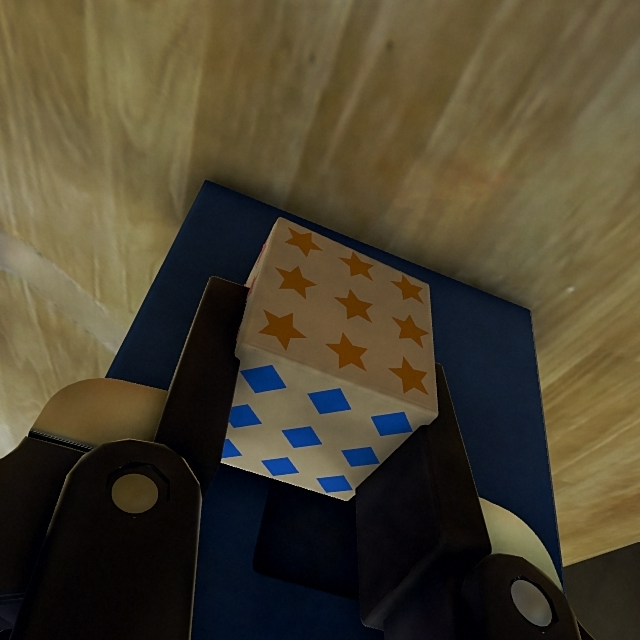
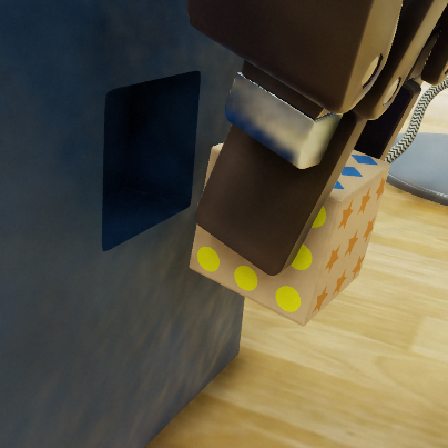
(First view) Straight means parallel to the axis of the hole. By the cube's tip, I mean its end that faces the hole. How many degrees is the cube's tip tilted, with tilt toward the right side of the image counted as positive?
-5°

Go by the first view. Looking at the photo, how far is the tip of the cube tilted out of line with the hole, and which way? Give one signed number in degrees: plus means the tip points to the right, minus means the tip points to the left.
-5°

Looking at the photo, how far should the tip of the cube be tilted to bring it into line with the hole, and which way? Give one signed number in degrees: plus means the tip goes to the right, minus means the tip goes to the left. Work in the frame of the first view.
5°

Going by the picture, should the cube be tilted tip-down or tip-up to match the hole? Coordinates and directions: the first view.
tip-up

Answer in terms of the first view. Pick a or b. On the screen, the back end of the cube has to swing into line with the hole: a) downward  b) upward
a

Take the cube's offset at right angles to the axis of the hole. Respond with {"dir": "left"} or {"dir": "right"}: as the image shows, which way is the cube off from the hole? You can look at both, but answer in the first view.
{"dir": "left"}

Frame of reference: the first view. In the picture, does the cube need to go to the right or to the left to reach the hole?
It needs to go to the right.

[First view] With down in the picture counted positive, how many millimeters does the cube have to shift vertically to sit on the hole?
13.6 mm

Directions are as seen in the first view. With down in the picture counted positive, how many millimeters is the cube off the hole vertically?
-13.6 mm
